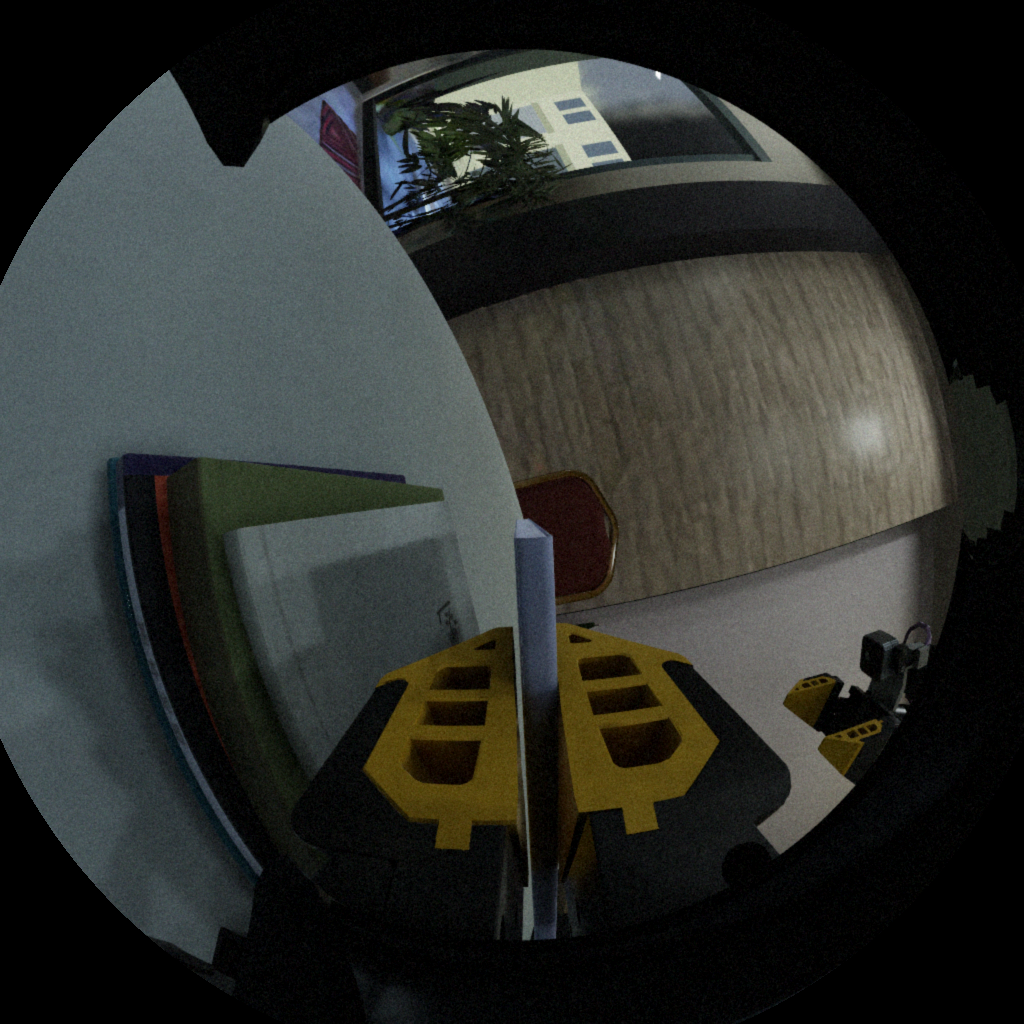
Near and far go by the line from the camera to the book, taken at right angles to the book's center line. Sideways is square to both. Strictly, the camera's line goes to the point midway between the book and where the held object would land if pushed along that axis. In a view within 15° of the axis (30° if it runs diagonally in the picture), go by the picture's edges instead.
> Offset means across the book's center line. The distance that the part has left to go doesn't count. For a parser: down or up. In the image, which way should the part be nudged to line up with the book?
up
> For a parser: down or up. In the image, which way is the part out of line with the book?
down
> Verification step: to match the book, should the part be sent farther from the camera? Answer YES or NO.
YES
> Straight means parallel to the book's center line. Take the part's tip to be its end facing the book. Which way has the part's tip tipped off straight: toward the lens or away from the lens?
Toward the lens, by 16°.
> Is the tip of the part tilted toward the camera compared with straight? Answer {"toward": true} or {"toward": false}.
{"toward": true}
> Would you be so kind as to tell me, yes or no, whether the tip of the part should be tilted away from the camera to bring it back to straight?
Yes
